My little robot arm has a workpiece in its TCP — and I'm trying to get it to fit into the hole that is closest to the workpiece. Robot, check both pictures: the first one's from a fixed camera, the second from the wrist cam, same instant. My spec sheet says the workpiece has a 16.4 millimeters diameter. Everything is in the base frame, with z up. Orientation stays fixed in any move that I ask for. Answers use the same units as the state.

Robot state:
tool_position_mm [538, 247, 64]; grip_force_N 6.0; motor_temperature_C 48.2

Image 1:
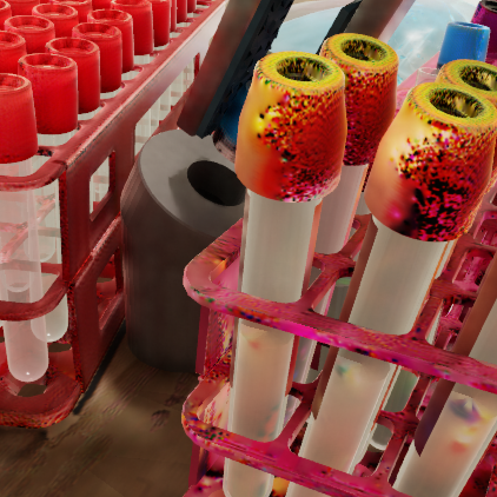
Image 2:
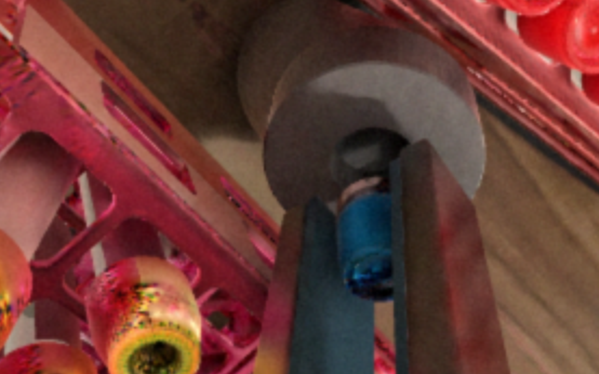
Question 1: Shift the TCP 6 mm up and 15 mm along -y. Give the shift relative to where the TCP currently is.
[0, -15, 6]
